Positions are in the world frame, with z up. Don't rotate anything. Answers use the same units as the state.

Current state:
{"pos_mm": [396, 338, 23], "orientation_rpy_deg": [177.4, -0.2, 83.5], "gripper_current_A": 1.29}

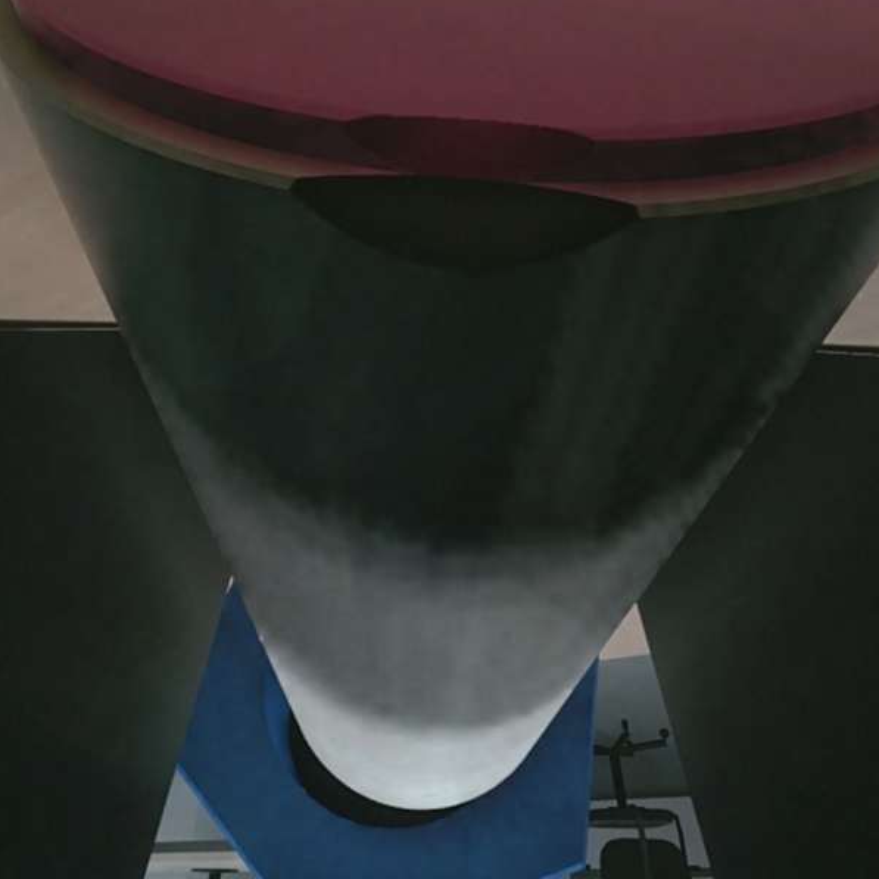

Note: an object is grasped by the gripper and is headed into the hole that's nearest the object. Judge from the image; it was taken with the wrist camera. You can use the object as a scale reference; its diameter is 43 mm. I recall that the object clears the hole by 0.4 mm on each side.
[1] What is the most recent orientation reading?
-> [177.4, -0.2, 83.5]
